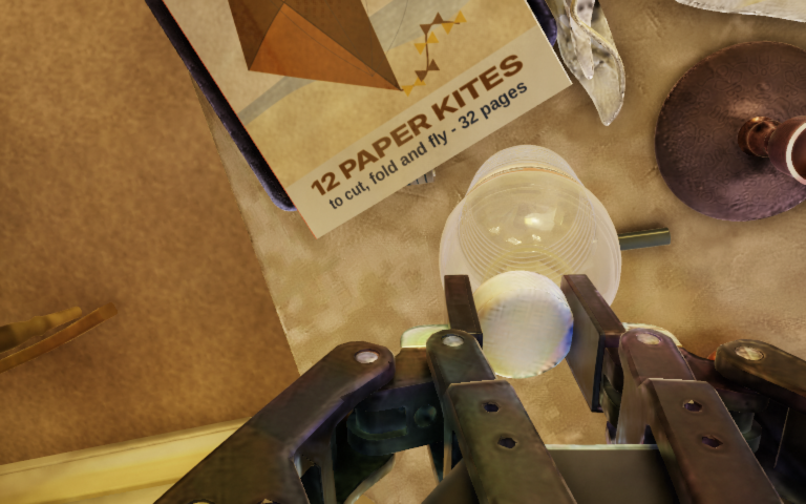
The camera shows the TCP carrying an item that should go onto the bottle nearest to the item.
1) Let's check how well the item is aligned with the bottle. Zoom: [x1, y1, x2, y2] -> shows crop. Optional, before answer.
[420, 200, 640, 420]
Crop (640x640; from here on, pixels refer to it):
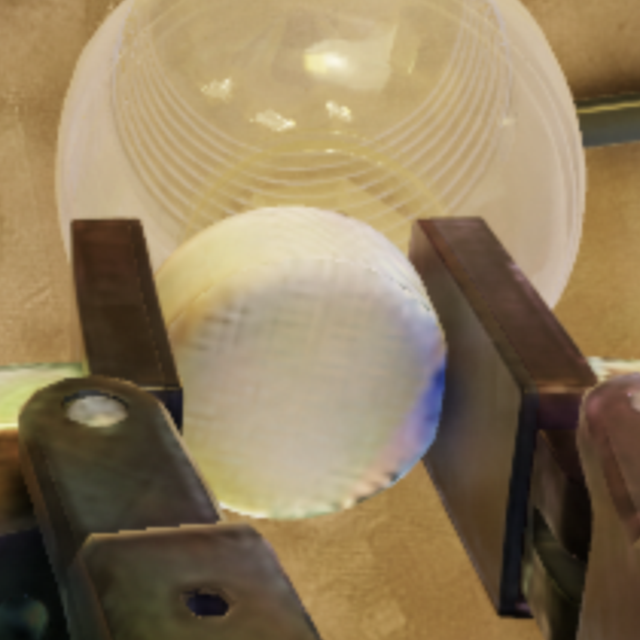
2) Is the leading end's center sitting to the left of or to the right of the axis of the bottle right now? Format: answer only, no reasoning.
left
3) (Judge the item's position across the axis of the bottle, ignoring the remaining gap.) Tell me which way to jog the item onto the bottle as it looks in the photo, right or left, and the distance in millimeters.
Right, 4 millimeters
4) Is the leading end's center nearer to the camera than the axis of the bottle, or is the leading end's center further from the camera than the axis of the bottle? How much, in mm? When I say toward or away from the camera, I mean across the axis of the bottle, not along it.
further, 1 mm
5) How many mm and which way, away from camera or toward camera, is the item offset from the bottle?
1 mm away from the camera.
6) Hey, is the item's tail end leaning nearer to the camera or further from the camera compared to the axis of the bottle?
further
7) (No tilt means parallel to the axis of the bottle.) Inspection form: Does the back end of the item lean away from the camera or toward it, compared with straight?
The back end leans 10° away from the camera.
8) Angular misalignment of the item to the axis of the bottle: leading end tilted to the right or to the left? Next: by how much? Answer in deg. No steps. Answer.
left, 10°
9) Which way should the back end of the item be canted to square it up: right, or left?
It should be canted left.
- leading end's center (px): [279, 339]
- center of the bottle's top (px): [318, 309]
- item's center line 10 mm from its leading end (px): [297, 394]
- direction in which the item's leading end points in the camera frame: [0.00, -0.41, 0.91]
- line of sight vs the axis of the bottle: 20°
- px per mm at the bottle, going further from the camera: 9.4
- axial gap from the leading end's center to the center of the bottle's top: 6 mm
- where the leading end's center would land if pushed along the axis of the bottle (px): [279, 316]
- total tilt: 13°
